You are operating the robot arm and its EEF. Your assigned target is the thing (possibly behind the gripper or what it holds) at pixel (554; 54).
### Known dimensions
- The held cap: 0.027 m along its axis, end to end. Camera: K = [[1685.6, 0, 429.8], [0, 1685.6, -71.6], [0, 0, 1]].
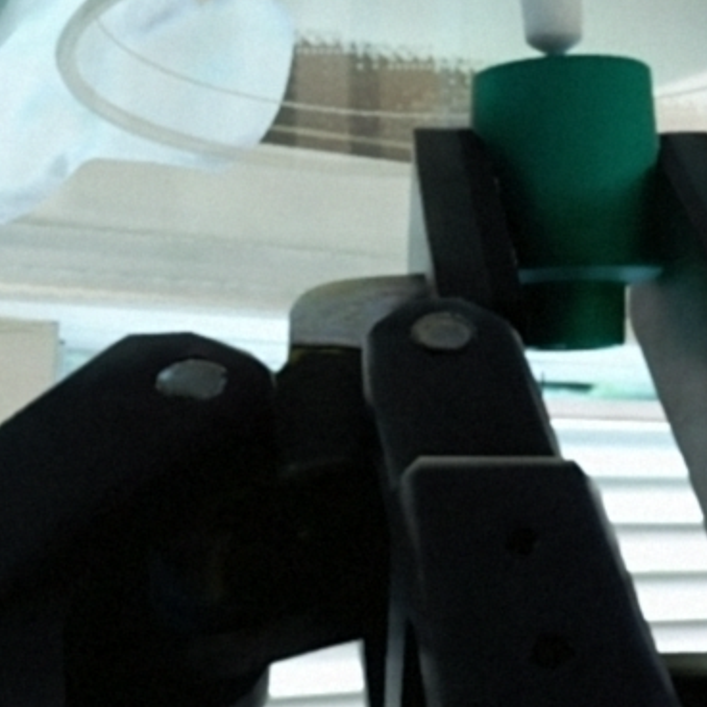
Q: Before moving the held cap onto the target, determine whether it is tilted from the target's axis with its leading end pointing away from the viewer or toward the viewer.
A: Toward
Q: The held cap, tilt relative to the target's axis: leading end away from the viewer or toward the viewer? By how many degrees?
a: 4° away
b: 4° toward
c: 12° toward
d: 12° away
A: b
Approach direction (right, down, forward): [-0.03, -0.93, 0.37]
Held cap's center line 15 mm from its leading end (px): (565, 220)
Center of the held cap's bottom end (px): (559, 70)
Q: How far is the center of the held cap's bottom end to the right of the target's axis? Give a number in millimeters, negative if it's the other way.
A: 0
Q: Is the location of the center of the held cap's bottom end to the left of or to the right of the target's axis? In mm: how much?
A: 0 mm
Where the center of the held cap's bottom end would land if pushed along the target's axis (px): (558, 49)
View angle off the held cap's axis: 77°
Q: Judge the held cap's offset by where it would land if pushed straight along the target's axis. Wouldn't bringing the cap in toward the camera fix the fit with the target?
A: No
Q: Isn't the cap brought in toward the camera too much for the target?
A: Yes
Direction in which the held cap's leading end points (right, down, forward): [-0.01, -0.95, 0.31]
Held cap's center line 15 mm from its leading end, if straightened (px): (569, 218)
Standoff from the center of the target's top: 2 mm
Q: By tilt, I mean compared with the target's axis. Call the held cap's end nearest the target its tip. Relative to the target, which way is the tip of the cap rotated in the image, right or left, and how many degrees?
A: Right, 2 degrees
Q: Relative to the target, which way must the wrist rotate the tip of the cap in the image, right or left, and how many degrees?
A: Left, 2 degrees
